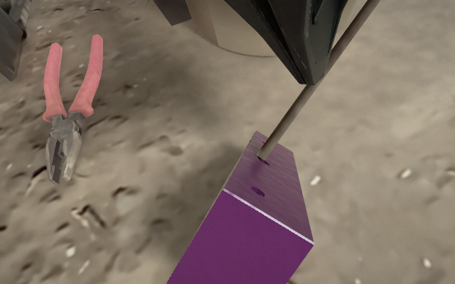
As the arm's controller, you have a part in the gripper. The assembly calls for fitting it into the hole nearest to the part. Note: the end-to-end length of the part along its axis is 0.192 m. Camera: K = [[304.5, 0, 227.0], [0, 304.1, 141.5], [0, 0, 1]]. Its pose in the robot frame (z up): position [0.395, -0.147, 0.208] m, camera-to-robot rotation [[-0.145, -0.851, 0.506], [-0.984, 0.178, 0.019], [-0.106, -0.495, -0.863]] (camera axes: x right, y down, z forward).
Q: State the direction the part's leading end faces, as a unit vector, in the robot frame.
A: [-0.55, 0.71, -0.43]

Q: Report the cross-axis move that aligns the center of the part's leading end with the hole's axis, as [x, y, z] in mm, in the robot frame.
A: [-0.9, -2.3, -1.7]

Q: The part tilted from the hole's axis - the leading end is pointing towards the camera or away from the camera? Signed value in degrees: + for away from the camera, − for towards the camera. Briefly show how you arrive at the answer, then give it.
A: If it were straight, the part would be seen about 78° from end-on
It's seen about 85° from end-on
Its tail end leans 85 - 78 = 7° away from the camera, so its leading end points towards the camera
So: -7

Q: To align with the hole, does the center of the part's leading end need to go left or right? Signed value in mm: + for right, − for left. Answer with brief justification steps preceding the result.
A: Leading end at (259, 157), hole at (264, 161)
Gap along the axis ≈ 1.0 mm
Pushed straight in, it lands at (258, 158)
Its miss has a component of 6.0 px left
Scale that way ≈ 2.18 px/mm
Offset = 6.0 / 2.18 = 2.8 mm
So: +2.8

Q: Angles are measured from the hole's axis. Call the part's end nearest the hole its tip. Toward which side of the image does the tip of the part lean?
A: Left
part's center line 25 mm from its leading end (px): (292, 112)
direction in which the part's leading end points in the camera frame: [-0.57, 0.81, 0.11]
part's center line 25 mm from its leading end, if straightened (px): (288, 110)
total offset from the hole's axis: 3.1 mm
